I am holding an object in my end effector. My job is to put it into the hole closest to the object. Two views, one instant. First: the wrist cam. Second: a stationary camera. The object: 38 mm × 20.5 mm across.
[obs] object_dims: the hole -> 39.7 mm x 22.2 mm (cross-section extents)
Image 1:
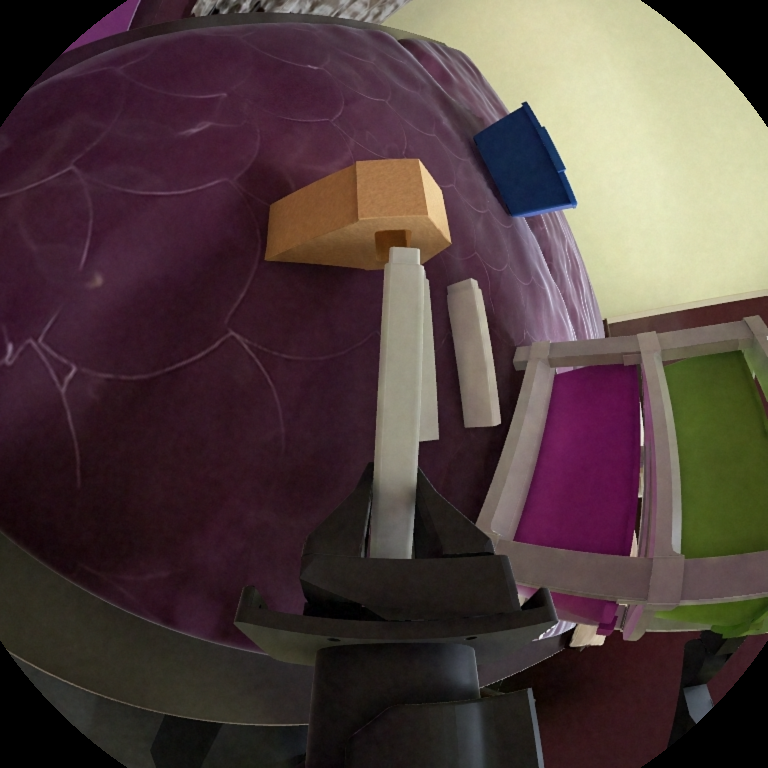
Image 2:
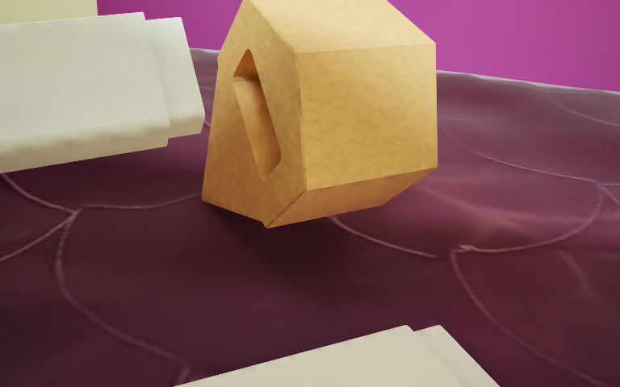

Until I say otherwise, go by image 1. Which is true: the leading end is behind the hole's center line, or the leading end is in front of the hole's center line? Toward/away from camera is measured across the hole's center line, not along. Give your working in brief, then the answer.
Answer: Image 1: leading end at [402, 262], hole at [392, 246]
Image 2: leading end at [190, 75], hole at [255, 115]
Let g be the gap along the axis, d the offset away from image 1's camera, and s the offset to the right in image 1
s ≈ 5.3 mm
In image 1 it looks 9.7 mm out along the axis: 0.86 g + 0.5 d - 0.01 s = 9.7
In image 2 it looks -14.6 mm across the axis (down is positive): 0.88 d - 0.47 s = -14.6
Solving: g = 19.3 mm, d = -13.8 mm
Final answer: in front
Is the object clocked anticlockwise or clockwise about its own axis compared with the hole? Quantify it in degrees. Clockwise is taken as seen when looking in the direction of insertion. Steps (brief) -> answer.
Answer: Across its leading end, its midline runs from [388, 261] to [416, 263]
Matched to the hole, that would run from [388, 261] to [416, 262]
So it's rolled about 1° clockwise
Final answer: clockwise, 1°
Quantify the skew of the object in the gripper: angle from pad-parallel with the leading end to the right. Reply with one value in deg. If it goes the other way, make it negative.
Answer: 0
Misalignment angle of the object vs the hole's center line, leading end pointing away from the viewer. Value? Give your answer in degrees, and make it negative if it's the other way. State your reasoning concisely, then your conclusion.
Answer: If it were straight, the object would be seen about 63° from end-on
It's seen about 62° from end-on
Its back end leans 63 - 62 = 1° toward the viewer, so its leading end points away from the viewer
Final answer: 1
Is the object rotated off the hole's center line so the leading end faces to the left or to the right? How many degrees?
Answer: right, 7°
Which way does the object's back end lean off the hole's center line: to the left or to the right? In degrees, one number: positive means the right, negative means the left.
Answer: -7
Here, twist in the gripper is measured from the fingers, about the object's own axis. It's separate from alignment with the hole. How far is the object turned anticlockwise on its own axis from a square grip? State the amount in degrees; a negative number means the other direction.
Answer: 1
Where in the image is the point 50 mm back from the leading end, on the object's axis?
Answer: [399, 345]
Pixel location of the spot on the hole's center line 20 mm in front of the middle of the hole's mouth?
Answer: [395, 273]
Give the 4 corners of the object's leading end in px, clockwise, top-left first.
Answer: [389, 246], [420, 248], [413, 275], [388, 273]
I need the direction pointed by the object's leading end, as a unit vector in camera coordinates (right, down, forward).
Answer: [0.05, -0.99, 0.11]
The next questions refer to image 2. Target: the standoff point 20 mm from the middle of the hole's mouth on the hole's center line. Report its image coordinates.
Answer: [196, 122]
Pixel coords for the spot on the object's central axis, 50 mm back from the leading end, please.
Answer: [17, 98]
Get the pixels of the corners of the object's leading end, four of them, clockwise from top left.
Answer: [180, 14], [205, 114], [200, 135], [176, 41]
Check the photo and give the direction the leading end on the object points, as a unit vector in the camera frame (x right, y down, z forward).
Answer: [0.93, -0.19, 0.32]
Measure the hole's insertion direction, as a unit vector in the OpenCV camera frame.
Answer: [0.89, -0.16, 0.43]
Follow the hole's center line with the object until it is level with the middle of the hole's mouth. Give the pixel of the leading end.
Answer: [247, 71]
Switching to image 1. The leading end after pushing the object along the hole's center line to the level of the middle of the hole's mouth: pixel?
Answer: [400, 234]
